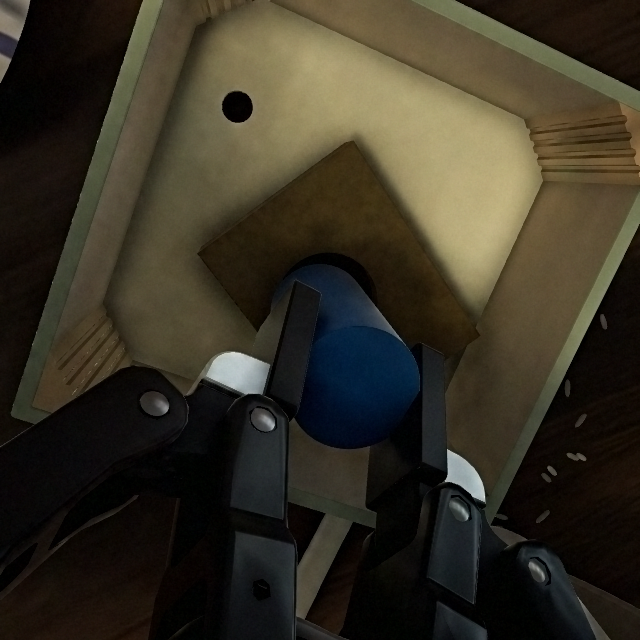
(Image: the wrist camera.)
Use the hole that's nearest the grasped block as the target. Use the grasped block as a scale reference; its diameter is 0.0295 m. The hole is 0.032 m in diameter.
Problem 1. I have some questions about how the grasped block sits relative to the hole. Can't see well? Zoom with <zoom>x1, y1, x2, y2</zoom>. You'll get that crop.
<zoom>160, 210, 360, 410</zoom>
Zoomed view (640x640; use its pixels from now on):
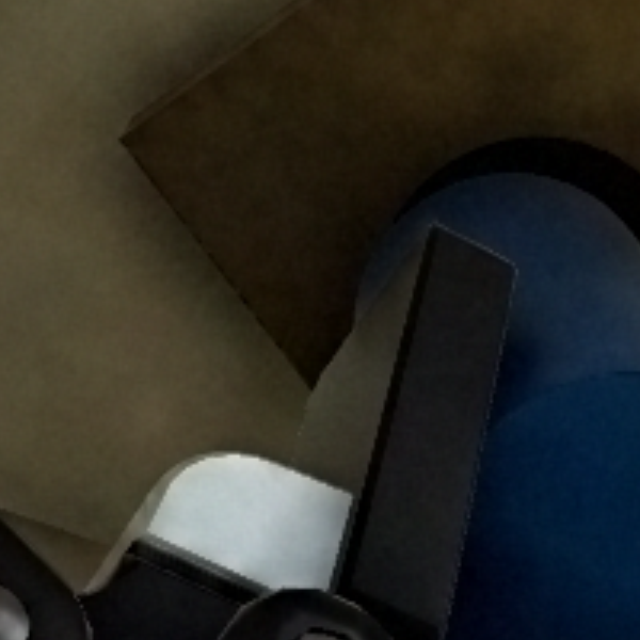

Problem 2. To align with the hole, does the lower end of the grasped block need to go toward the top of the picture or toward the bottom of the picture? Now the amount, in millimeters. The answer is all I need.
1 mm up

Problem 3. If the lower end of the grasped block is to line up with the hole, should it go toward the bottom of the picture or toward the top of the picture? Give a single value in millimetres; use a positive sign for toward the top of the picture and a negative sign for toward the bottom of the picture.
+1

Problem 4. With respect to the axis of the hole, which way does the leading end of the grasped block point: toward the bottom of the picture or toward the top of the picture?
up

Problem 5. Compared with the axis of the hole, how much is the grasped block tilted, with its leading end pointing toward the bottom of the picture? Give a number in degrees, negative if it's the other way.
-4.4

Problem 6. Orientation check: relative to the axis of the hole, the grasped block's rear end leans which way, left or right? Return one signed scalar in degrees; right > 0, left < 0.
+1.9
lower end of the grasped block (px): [506, 321]
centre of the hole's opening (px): [535, 298]
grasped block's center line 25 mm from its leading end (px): [546, 408]
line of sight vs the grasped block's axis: 19.0°
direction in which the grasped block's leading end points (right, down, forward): [-0.14, -0.31, 0.94]
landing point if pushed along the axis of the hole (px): [502, 312]
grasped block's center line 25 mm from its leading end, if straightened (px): [537, 386]
